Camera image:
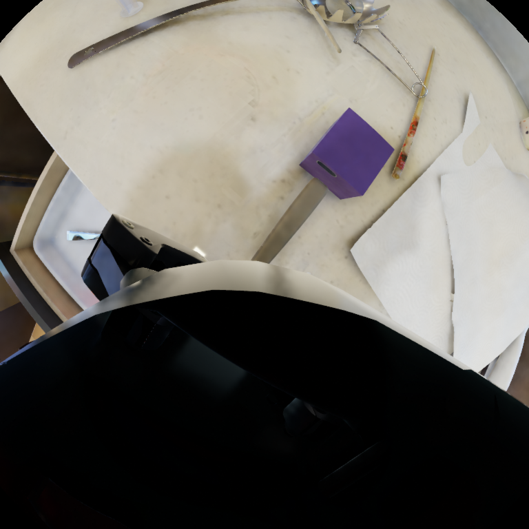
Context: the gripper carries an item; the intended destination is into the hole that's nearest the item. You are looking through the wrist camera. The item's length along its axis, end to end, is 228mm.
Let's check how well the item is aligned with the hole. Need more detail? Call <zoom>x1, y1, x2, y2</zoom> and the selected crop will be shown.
<zoom>270, 150, 370, 250</zoom>
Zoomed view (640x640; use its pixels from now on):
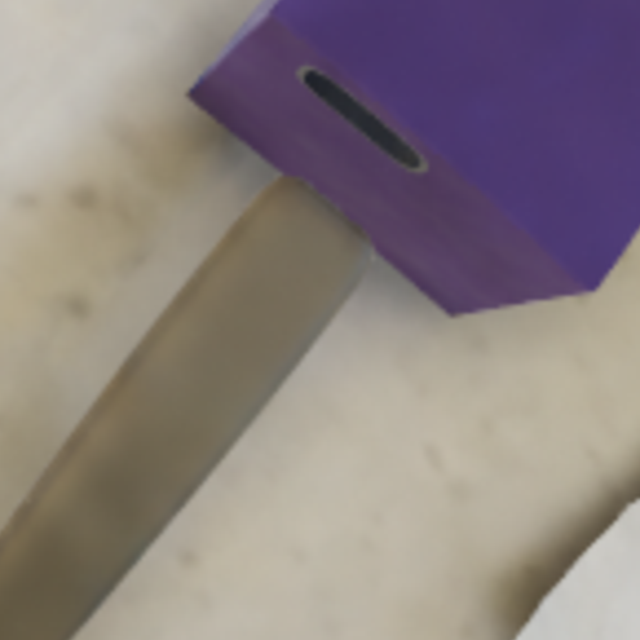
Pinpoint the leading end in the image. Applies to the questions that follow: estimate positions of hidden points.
[334, 206]
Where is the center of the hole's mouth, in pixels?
[362, 119]
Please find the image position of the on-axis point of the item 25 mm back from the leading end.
[192, 385]
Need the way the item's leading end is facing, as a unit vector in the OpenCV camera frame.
[0.61, -0.78, -0.16]
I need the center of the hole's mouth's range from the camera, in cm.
17.0 cm
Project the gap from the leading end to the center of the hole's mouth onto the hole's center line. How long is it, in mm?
10 mm
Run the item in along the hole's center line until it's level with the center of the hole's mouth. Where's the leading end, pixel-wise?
[386, 138]
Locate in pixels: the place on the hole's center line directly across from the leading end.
[310, 187]
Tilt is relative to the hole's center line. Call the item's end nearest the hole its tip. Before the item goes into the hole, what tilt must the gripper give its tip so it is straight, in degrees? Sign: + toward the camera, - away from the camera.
-3°
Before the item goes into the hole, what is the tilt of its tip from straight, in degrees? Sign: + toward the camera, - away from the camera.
+3°
